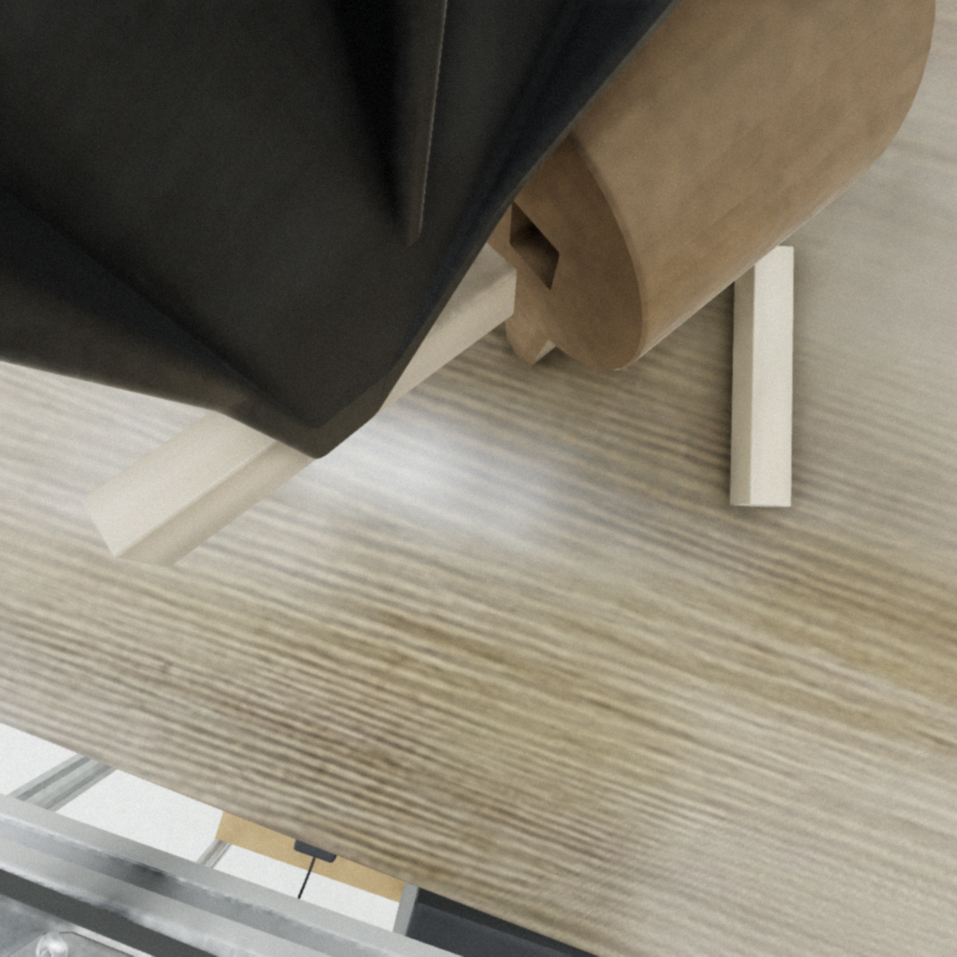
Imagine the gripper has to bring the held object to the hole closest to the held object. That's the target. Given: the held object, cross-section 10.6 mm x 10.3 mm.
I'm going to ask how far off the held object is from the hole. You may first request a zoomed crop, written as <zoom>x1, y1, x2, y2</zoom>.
<zoom>370, 150, 550, 330</zoom>
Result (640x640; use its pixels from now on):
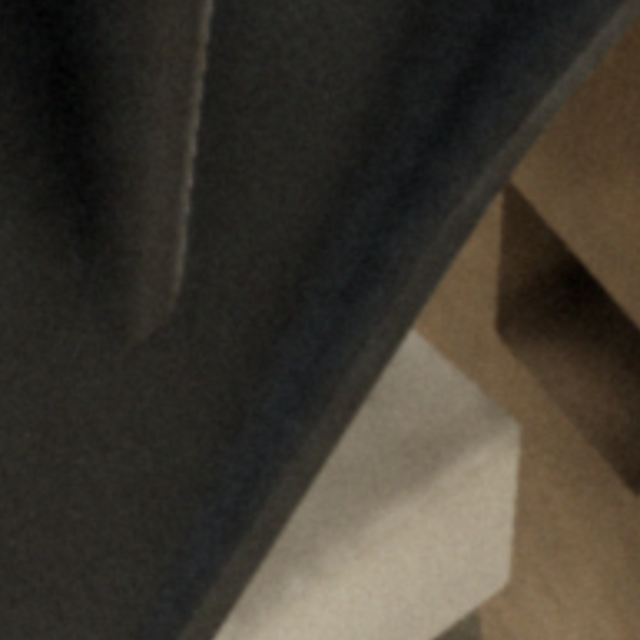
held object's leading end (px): (445, 444)
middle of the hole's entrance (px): (576, 348)
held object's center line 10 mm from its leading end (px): (282, 560)
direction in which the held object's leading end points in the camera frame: [0.76, -0.62, 0.20]
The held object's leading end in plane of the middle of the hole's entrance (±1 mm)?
no
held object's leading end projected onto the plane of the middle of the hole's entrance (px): (568, 344)
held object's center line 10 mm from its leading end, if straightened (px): (281, 576)
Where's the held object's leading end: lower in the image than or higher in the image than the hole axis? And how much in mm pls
0 mm
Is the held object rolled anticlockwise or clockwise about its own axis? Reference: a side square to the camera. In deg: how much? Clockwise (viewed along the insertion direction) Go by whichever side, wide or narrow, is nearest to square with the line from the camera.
anticlockwise, 35°
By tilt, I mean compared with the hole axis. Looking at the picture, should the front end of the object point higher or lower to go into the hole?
higher
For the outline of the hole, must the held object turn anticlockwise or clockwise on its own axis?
clockwise
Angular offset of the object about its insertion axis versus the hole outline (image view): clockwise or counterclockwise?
counterclockwise
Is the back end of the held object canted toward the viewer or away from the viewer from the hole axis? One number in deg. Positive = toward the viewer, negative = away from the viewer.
10
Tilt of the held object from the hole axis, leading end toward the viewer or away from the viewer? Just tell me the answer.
away
